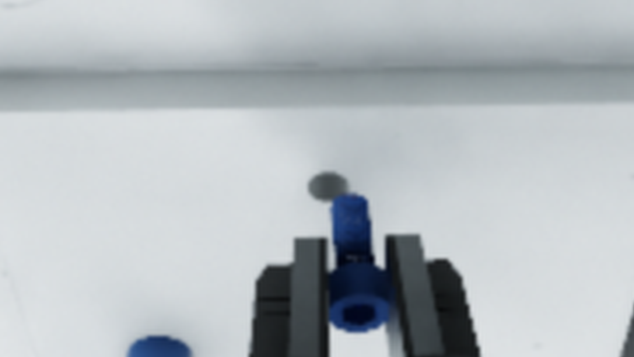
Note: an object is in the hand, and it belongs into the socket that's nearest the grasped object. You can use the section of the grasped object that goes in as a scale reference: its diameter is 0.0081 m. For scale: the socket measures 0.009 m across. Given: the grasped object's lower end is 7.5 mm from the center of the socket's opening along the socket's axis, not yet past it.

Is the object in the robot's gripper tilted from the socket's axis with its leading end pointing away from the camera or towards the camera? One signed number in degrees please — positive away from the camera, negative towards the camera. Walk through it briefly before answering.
If it were straight, the object would be seen about 45° from end-on
It's seen about 49° from end-on
Its rear end leans 49 - 45 = 4° away from the camera, so its leading end points towards the camera
Answer: -4
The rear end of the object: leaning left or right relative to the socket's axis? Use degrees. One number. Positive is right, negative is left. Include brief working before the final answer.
Leading end at (349, 204)
20 mm back along its center line: (356, 280)
If it were straight, that would be at (351, 277)
The difference has a component of 5.0 px right
At about 5.09 px/mm, that's 5.0 / 5.09 = 1.0 mm
Its rear end leans asin(1.0 / 20) = 3° that way, so its leading end points left
Answer: 3
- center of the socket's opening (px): (328, 187)
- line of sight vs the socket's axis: 45 deg
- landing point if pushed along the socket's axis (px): (348, 179)
